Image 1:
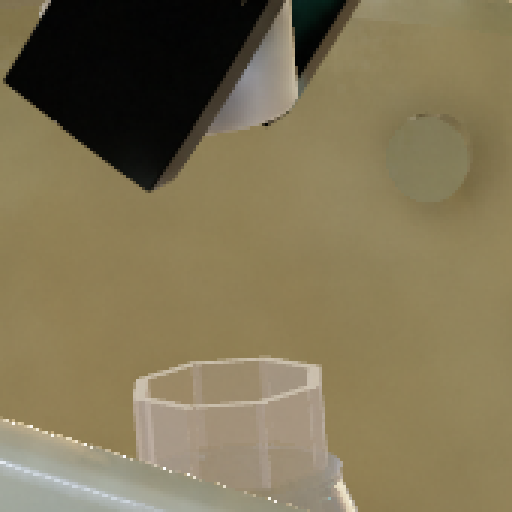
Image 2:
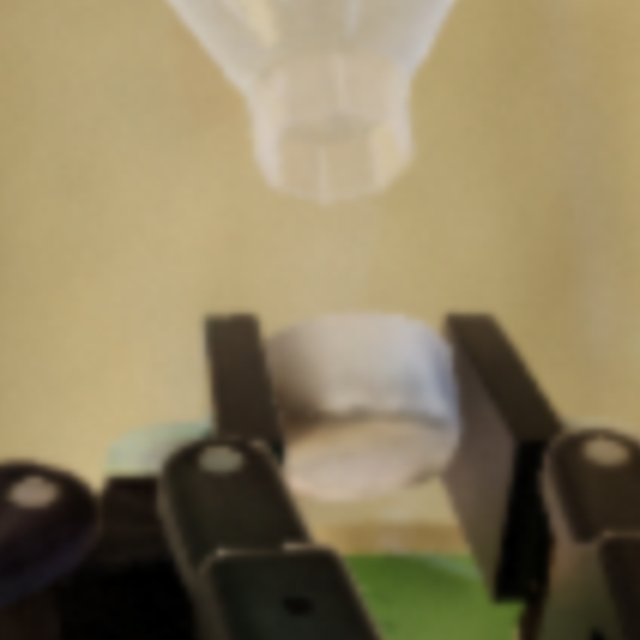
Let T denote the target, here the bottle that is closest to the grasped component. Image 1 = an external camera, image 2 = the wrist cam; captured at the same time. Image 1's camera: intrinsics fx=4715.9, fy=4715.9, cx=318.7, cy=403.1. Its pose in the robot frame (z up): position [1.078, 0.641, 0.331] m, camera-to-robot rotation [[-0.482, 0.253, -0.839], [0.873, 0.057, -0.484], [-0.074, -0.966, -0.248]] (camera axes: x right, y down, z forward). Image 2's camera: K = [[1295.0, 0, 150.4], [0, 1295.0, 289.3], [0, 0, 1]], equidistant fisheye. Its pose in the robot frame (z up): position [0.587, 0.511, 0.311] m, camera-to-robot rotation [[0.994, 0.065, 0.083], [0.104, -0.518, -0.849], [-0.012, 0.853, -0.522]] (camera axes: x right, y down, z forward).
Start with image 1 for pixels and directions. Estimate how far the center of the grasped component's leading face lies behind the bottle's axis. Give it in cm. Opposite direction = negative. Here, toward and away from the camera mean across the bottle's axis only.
+0.1
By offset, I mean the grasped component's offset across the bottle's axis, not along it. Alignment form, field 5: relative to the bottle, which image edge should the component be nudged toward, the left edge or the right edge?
Right edge
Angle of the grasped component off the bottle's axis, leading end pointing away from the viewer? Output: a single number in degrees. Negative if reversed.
+1
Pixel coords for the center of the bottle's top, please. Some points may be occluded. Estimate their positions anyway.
(227, 382)
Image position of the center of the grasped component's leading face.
(174, 114)
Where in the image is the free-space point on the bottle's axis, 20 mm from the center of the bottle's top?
(213, 212)
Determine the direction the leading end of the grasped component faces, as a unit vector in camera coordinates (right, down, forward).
[0.06, 0.96, 0.27]
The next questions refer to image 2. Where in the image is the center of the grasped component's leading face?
(348, 363)
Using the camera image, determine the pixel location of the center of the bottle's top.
(333, 156)
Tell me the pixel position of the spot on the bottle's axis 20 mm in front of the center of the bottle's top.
(343, 275)
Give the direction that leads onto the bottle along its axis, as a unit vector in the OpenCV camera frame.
[0.01, -0.85, 0.52]
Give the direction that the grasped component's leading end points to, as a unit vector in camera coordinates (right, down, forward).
[0.00, -0.84, 0.54]
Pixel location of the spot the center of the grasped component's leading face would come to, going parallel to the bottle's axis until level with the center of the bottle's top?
(333, 172)
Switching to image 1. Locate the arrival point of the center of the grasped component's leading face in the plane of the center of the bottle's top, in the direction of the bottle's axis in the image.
(196, 382)
